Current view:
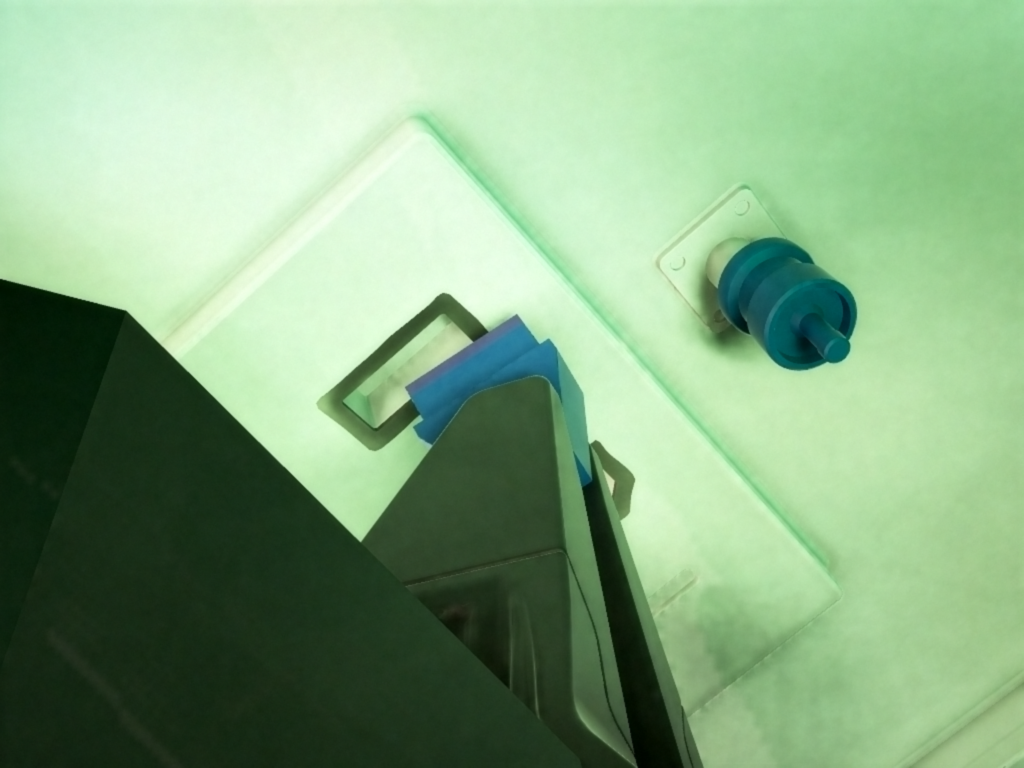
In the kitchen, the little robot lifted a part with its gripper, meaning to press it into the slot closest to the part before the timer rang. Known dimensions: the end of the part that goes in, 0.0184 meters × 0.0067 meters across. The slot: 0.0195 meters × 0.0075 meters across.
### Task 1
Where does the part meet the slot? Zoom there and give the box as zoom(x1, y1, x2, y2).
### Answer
zoom(330, 210, 680, 560)
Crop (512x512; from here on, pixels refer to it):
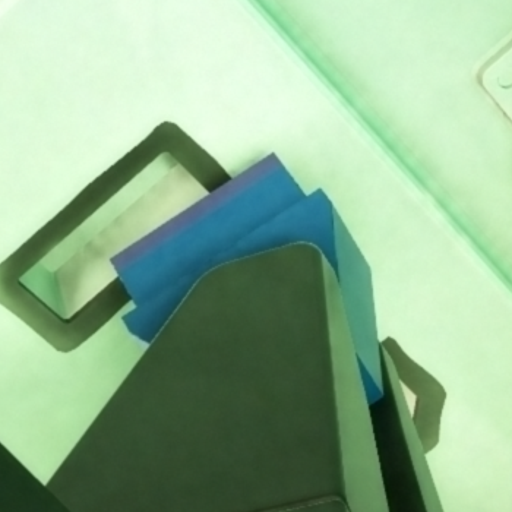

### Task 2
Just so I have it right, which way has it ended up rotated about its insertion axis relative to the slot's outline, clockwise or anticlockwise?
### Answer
Clockwise

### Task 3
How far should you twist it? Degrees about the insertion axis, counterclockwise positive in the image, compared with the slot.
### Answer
+10

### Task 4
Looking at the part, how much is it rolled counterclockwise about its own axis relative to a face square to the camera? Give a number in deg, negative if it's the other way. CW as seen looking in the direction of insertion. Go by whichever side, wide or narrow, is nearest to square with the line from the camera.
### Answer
+3

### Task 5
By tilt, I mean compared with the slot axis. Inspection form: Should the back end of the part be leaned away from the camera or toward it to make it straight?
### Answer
The back end should be leaned 9° toward the camera.

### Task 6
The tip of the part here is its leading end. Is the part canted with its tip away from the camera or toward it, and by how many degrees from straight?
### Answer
Tip toward the camera, 9°

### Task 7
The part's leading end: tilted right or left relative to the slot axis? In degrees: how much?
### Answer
5° left
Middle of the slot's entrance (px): (115, 239)
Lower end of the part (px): (206, 227)
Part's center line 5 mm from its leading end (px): (224, 256)
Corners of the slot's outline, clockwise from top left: (14, 281), (165, 148), (215, 198), (67, 326)
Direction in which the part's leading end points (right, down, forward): [-0.36, -0.56, 0.74]
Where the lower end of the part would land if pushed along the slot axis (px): (198, 210)
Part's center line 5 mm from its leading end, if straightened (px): (218, 251)
